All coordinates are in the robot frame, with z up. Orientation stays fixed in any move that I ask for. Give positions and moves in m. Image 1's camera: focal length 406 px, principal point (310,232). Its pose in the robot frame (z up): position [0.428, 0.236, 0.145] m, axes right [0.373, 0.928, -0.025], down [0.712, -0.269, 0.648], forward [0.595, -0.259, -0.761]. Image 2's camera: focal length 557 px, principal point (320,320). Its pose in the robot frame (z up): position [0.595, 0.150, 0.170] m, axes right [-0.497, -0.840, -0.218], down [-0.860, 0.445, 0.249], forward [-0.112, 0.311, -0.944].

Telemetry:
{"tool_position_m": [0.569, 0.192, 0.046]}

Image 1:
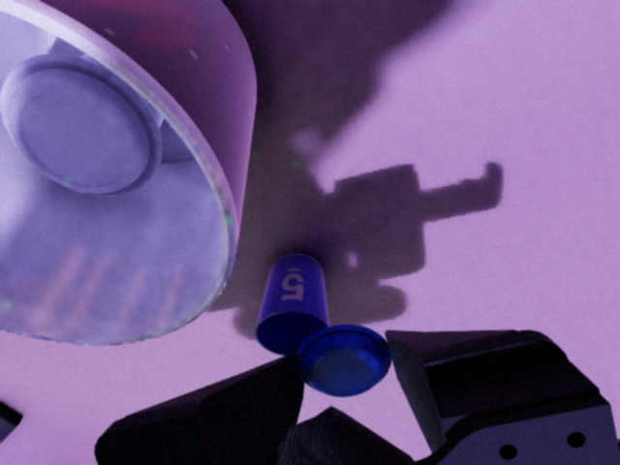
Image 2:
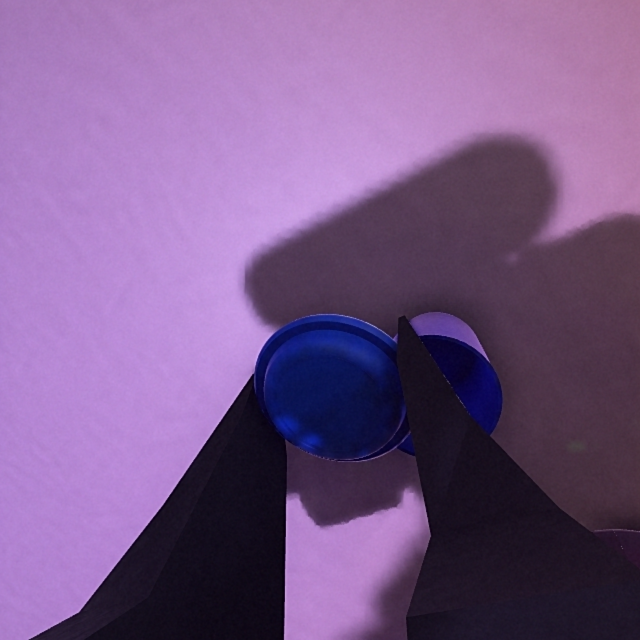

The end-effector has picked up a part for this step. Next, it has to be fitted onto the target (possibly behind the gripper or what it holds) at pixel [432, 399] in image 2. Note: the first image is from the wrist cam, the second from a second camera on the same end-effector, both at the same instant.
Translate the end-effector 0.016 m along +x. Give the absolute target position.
[0.585, 0.192, 0.046]

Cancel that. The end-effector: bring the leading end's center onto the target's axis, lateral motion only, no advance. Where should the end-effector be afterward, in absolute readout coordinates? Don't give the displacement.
[0.555, 0.175, 0.046]
